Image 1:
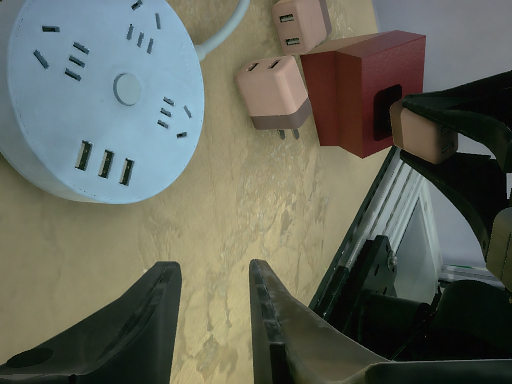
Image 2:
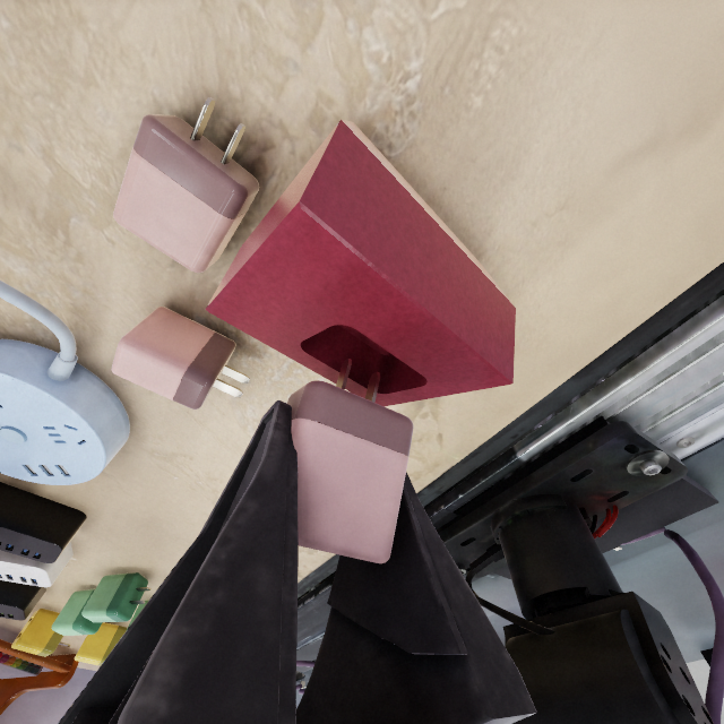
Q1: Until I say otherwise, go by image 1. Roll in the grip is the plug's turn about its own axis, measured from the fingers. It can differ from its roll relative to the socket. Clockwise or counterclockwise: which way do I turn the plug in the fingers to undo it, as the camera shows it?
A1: clockwise

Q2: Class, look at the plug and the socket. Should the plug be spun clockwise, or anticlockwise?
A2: clockwise

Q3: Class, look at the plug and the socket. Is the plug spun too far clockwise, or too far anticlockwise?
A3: anticlockwise

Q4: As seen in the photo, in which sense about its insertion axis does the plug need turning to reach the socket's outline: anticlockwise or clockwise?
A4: clockwise
